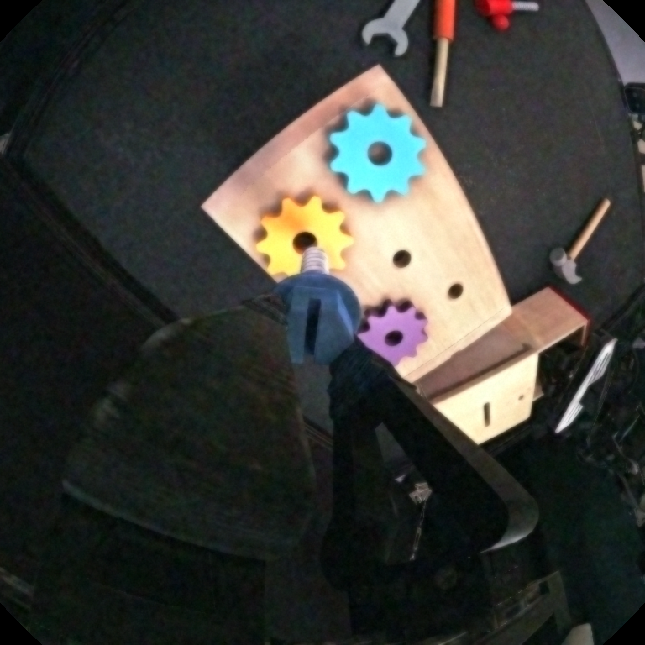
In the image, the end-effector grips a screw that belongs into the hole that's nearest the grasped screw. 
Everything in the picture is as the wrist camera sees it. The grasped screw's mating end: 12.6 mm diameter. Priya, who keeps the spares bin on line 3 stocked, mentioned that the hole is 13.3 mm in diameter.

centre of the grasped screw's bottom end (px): (314, 256)
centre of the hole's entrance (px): (305, 243)
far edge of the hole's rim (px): (306, 255)
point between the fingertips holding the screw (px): (311, 322)
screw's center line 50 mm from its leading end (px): (310, 320)
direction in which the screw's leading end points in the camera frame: [0.00, -0.62, 0.78]
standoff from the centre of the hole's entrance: 19.5 mm
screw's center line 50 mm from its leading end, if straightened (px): (324, 308)
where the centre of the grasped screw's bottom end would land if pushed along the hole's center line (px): (311, 243)
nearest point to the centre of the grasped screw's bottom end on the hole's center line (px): (306, 256)

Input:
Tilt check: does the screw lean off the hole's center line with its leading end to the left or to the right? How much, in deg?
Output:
right, 6.2°

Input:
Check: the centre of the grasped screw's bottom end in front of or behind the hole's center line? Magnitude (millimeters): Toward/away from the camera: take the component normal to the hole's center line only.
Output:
behind, 0.5 mm

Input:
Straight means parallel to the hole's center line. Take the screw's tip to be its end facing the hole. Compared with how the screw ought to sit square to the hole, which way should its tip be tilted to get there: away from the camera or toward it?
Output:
Away from the camera
